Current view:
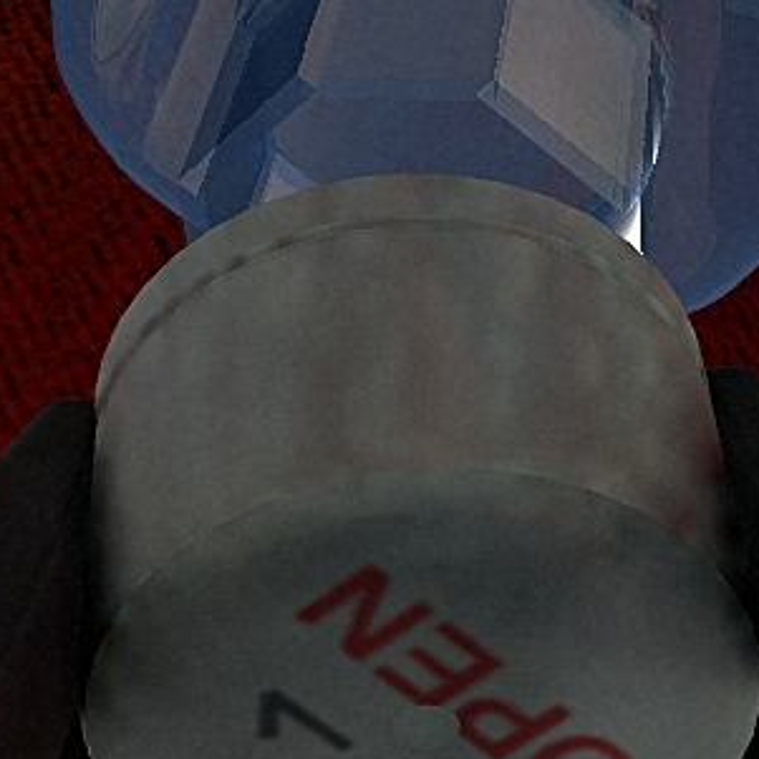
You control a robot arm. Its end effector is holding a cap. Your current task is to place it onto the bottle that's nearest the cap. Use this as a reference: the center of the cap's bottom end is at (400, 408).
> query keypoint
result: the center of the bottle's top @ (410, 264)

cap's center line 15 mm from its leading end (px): (419, 642)
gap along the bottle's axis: 5.8 mm
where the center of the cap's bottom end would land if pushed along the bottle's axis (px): (415, 333)
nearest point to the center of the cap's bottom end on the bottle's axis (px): (395, 338)
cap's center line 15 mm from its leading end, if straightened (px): (354, 638)

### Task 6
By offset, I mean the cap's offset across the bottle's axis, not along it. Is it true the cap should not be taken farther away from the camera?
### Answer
Yes

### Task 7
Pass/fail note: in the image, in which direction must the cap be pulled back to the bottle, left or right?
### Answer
Left

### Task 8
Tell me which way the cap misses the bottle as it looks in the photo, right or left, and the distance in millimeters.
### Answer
Right, 1.0 millimeters
